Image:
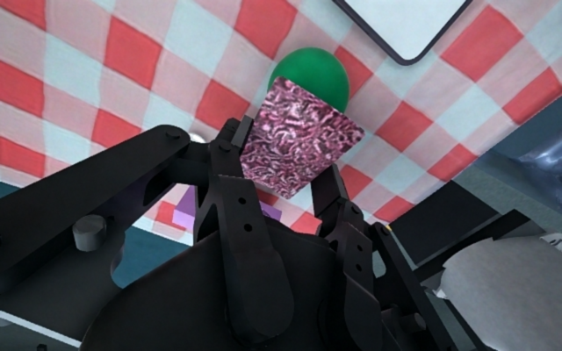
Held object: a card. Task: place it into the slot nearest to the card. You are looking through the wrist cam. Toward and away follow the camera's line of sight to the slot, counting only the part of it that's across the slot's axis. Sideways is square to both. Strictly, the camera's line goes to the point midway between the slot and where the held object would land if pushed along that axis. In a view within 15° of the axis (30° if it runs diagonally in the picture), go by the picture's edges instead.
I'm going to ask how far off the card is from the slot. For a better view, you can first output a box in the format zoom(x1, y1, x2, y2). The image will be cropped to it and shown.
zoom(210, 60, 380, 230)
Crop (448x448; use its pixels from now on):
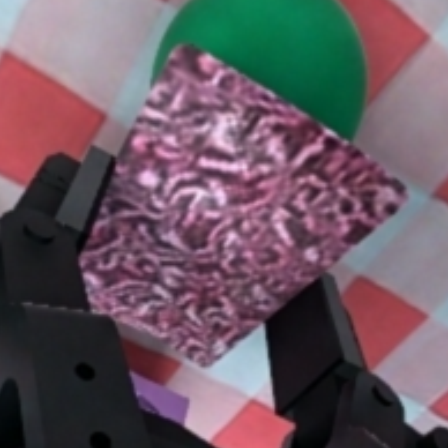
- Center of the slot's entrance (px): (93, 375)
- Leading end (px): (130, 328)
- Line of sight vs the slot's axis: 31°
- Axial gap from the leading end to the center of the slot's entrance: 41.8 mm
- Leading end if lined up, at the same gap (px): (135, 320)
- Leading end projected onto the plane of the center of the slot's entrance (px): (88, 383)

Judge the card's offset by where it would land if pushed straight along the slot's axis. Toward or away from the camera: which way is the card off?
Toward the camera

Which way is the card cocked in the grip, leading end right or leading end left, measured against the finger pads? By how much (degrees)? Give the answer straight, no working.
0°
